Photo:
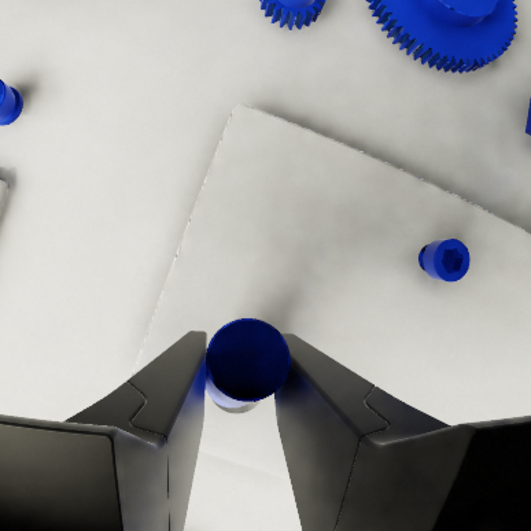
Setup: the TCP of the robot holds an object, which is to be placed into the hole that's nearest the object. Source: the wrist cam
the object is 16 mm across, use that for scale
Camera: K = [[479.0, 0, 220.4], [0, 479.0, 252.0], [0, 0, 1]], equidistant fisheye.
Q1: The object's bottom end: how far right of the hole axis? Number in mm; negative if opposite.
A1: -1.2
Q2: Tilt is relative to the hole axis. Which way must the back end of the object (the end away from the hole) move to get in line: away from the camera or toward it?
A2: Away from the camera
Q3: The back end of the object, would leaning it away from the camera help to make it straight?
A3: Yes
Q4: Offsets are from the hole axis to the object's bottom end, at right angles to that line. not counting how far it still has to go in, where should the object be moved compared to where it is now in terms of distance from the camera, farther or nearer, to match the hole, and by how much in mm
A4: farther, 4.6 mm
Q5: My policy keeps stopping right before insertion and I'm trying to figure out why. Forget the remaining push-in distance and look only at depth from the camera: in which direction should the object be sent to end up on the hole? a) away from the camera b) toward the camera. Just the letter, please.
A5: a
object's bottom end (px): x=232, y=380
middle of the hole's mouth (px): x=237, y=387
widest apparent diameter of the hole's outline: 55 px
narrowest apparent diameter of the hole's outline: 52 px
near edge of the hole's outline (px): x=233, y=361
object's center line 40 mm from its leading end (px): x=244, y=364
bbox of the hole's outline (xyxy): [209, 361, 265, 413]
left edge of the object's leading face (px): x=204, y=384
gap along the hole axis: 6.9 mm
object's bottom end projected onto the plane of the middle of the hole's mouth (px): x=231, y=374
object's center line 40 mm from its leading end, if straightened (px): x=239, y=432
